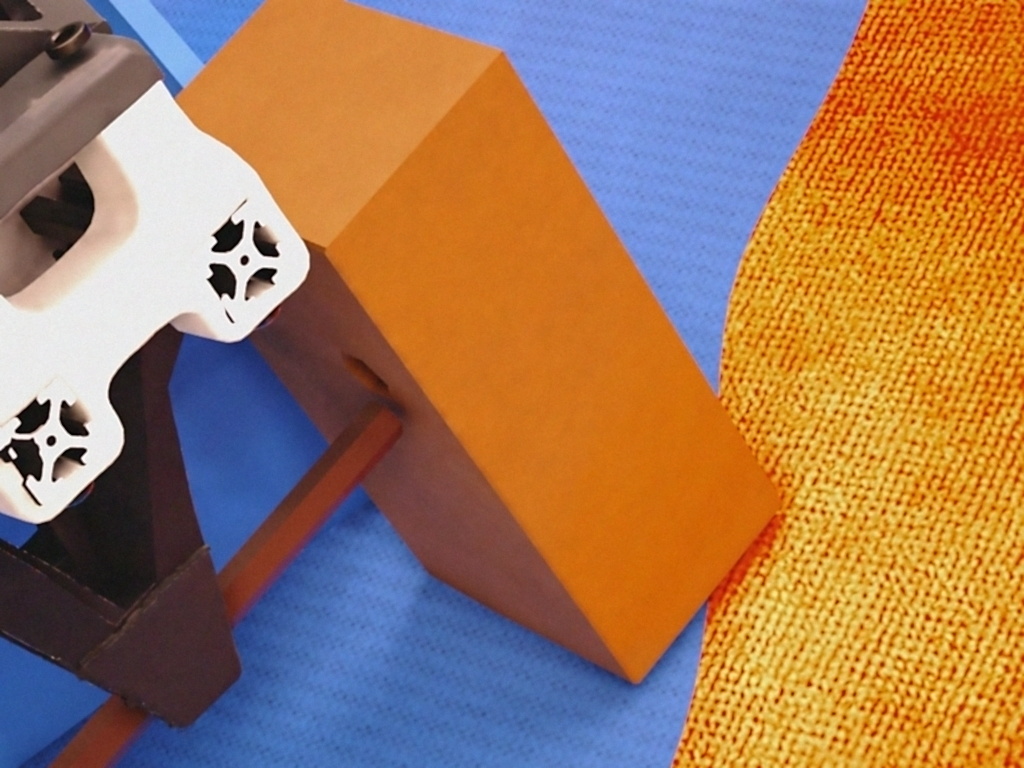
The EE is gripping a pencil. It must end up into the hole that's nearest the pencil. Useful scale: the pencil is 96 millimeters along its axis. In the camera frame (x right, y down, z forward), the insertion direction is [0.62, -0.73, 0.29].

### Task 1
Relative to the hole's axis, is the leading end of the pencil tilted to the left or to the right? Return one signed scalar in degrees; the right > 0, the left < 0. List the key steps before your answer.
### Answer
Leading end at (387, 415)
50 mm back along its center line: (163, 670)
If it were straight, that would be at (164, 673)
The difference has a component of 2.9 px to the left
At about 7.05 px/mm, that's 2.9 / 7.05 = 0.4 mm
Its rear end leans asin(0.4 / 50) = 0° that way
Answer: 0
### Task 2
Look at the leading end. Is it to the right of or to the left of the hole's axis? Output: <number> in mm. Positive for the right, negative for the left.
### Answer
6.3
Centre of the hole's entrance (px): (366, 375)
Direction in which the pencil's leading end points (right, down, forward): [0.62, -0.72, 0.31]
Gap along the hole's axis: 2.3 mm
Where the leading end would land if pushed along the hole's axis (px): (397, 404)
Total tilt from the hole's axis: 1°
